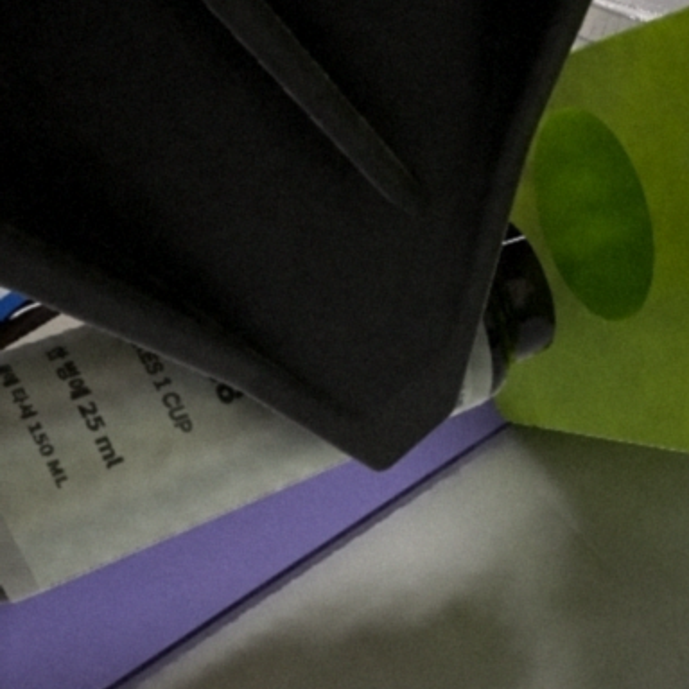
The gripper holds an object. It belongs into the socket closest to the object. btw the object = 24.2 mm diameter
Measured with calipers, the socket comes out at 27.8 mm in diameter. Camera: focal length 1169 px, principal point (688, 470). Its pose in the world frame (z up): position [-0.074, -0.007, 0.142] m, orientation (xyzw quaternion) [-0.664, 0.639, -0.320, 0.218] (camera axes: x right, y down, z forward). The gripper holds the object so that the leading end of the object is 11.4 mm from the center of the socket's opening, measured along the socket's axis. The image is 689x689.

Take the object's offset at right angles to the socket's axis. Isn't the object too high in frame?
No
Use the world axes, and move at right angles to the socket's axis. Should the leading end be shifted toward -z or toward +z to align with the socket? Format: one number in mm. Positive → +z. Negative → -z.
6
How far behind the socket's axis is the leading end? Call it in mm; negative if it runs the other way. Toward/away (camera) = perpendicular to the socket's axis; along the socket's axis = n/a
3
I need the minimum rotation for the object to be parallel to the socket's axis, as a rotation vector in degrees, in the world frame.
[3, 2, -1]
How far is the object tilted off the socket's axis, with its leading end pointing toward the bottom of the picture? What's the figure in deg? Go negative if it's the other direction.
-4
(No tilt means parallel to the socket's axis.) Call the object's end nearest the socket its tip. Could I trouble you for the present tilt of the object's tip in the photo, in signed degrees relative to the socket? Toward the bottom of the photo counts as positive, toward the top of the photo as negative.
-4°
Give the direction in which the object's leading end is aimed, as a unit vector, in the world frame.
[0.60, -0.80, 0.06]
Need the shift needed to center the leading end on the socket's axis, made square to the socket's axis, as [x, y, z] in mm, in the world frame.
[0.7, 0.5, 6.4]
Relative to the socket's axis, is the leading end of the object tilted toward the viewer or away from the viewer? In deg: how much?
1° toward
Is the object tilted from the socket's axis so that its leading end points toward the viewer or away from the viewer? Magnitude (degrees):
1° toward
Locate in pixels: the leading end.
(516, 284)
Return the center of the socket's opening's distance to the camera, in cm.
15.5 cm
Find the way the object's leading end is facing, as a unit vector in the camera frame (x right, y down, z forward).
[0.78, -0.40, 0.47]
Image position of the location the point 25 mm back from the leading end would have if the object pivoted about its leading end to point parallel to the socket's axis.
(330, 340)
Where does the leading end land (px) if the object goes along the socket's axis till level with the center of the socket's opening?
(590, 262)
